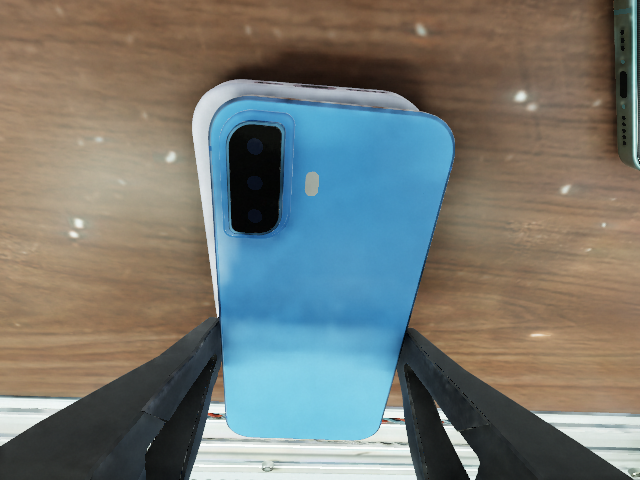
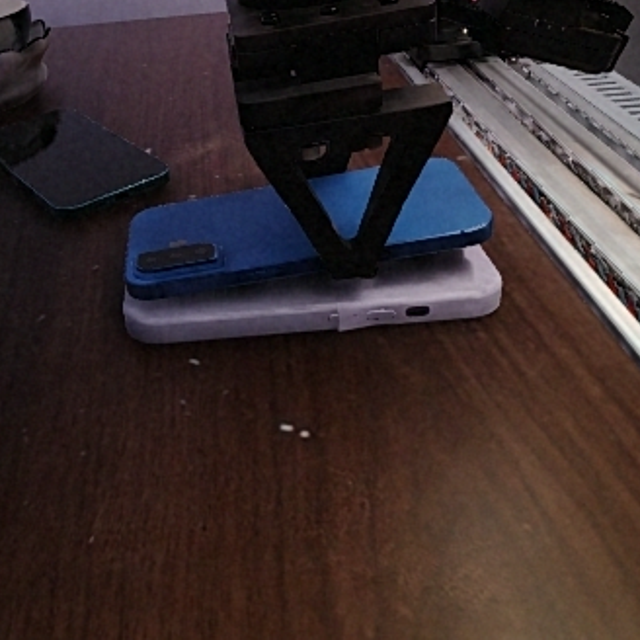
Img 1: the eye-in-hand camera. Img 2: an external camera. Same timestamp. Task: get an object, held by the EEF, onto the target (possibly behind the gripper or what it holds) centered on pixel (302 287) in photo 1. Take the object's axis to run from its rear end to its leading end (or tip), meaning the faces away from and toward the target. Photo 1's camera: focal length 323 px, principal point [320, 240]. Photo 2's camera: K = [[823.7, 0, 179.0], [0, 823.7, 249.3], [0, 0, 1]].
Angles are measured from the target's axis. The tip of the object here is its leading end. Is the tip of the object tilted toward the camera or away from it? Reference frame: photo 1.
away
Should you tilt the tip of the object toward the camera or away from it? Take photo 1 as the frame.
toward
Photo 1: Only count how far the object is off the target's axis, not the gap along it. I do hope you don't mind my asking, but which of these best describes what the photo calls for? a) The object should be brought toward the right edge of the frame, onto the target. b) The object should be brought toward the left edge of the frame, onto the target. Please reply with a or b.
b
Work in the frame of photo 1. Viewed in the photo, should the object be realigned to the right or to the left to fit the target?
Left
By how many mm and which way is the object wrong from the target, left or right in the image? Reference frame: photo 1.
5.2 mm right
